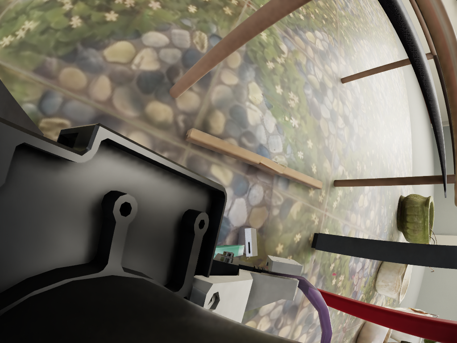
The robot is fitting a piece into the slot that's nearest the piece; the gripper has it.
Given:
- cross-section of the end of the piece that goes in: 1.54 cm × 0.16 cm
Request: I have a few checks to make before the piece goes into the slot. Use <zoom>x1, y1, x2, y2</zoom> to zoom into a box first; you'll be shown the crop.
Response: <zoom>200, 200, 300, 300</zoom>
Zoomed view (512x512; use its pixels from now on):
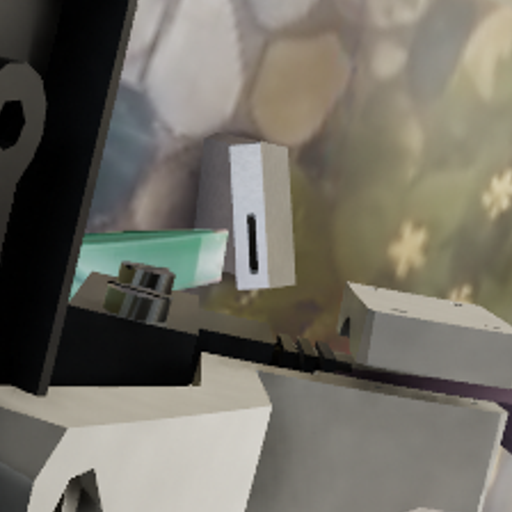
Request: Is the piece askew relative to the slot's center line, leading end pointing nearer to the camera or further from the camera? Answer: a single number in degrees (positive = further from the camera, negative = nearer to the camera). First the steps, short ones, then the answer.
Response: If it were straight, the piece would be seen about 19° from end-on
It's seen about 23° from end-on
Its tail end leans 23 - 19 = 4° further from the camera, so its leading end points nearer to the camera
Answer: -4
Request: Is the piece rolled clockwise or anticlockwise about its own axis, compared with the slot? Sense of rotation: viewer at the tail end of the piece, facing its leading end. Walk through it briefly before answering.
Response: Across its leading end, its midline runs from (217, 281) to (226, 229)
Matched to the slot, that would run from (223, 282) to (220, 229)
So it's rolled about 14° clockwise
Answer: Clockwise
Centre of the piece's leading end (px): (222, 255)
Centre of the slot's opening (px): (252, 244)
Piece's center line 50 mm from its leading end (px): (139, 262)
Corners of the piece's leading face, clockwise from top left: (224, 228), (229, 229), (220, 282), (215, 281)
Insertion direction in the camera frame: [0.39, 0.30, 0.87]
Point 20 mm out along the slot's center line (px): (231, 244)
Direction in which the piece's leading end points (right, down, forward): [0.45, 0.27, 0.85]
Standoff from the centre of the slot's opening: 30.1 mm
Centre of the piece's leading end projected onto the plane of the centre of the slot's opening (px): (255, 253)
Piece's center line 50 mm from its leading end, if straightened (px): (153, 258)
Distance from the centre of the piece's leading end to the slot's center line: 3.1 mm
